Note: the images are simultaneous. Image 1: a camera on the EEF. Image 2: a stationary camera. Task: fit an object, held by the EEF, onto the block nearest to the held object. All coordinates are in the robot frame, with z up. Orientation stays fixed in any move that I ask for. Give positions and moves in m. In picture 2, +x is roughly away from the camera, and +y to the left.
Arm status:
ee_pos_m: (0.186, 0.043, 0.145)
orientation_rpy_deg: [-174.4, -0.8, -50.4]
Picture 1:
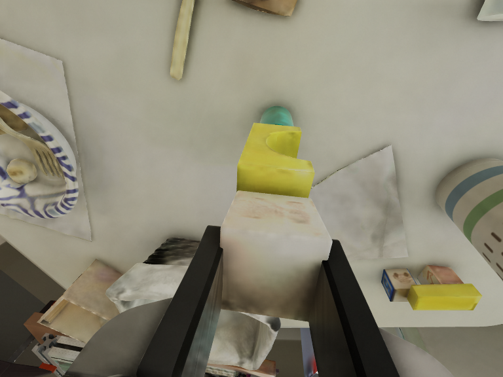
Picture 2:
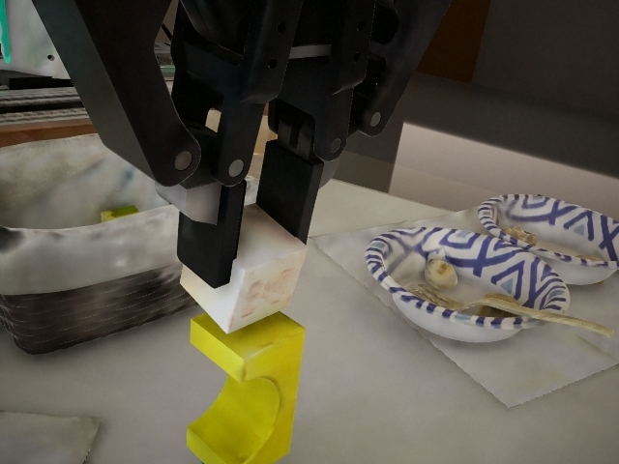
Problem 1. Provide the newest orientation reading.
[-174.4, -0.8, -50.4]

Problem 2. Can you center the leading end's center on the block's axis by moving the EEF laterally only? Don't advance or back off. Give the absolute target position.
(0.180, 0.038, 0.145)

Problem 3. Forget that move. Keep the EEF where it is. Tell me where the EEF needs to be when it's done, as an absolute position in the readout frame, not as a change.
(0.186, 0.043, 0.145)
